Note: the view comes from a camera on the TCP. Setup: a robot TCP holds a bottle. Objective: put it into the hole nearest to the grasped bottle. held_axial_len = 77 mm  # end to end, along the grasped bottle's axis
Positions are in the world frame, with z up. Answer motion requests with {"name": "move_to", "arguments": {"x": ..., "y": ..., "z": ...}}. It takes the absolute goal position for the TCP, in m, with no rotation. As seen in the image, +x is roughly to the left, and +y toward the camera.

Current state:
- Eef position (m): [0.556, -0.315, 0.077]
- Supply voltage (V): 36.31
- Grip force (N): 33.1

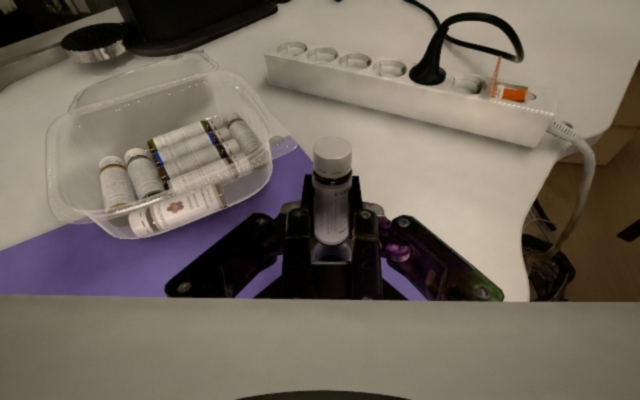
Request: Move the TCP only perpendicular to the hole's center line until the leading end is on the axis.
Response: {"name": "move_to", "arguments": {"x": 0.556, "y": -0.306, "z": 0.077}}
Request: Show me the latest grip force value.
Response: 33.1 N
